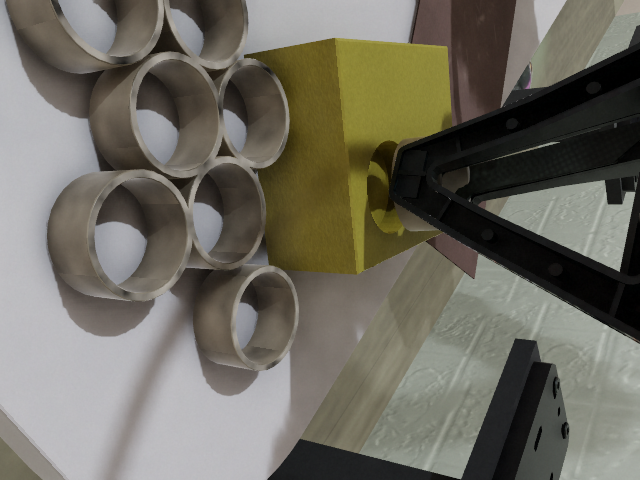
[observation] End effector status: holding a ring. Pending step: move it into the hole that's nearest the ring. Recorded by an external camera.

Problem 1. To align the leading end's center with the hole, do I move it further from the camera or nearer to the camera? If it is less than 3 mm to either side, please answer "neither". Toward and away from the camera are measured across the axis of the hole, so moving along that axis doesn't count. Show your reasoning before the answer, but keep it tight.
Leading end at (410, 185), hole at (390, 187)
Gap along the axis ≈ 6.6 mm
Pushed straight in, it lands at (389, 185)
Its miss has a component of 1.5 px nearer to the camera
Scale that way ≈ 1.72 px/mm
Offset = 1.5 / 1.72 = 0.9 mm
=> neither
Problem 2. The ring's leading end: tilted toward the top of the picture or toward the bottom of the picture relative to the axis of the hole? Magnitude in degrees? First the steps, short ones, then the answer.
Leading end at (410, 185)
10 mm back along its center line: (445, 182)
If it were straight, that would be at (444, 184)
The difference has a component of 2.0 px toward the top of the picture
At about 3.76 px/mm, that's 2.0 / 3.76 = 0.5 mm
Its back end leans asin(0.5 / 10) = 3° that way, so its leading end points toward the bottom of the picture
=> Down, 3°
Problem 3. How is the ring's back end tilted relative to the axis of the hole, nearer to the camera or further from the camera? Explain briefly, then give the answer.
Leading end at (410, 185)
10 mm back along its center line: (445, 182)
If it were straight, that would be at (444, 184)
The difference has a component of 1.3 px further from the camera
At about 1.55 px/mm, that's 1.3 / 1.55 = 0.8 mm
Its back end leans asin(0.8 / 10) = 5° that way, so its leading end points nearer to the camera
=> Further
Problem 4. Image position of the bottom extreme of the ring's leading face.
(413, 231)
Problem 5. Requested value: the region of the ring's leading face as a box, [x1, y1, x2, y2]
[391, 138, 427, 231]
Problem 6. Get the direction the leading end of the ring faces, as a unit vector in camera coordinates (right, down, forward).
[-0.86, 0.03, 0.51]
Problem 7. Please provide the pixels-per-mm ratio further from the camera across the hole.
1.7
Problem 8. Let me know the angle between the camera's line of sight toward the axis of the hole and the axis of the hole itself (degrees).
61°
